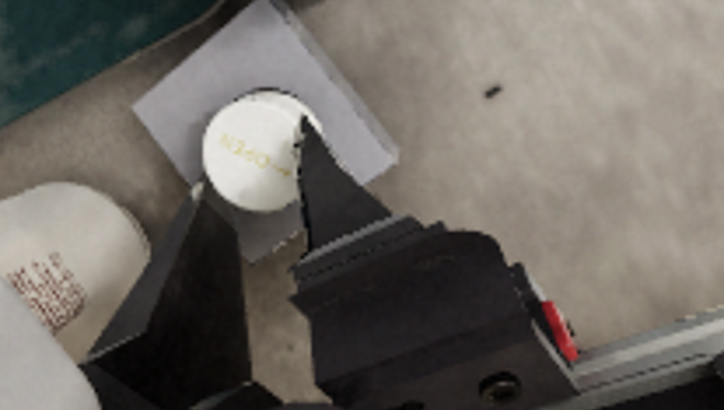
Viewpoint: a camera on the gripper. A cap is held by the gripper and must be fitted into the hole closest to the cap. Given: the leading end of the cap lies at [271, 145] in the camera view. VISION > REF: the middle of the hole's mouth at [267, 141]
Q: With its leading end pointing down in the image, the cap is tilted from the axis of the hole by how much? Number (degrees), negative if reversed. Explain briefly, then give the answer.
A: Leading end at [271, 145]
10 mm back along its center line: [260, 153]
If it were straight, that would be at [263, 150]
The difference has a component of 3.0 px down in the image
At about 3.76 px/mm, that's 3.0 / 3.76 = 0.8 mm
Its tail end leans asin(0.8 / 10) = 5° that way, so its leading end points up in the image
Answer: -5
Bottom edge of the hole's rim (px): [266, 194]
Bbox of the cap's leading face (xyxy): [221, 91, 324, 197]
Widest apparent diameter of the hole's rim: 108 px
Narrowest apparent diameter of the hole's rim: 104 px
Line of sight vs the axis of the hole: 14°
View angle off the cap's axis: 21°
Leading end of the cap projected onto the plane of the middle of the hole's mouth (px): [278, 140]
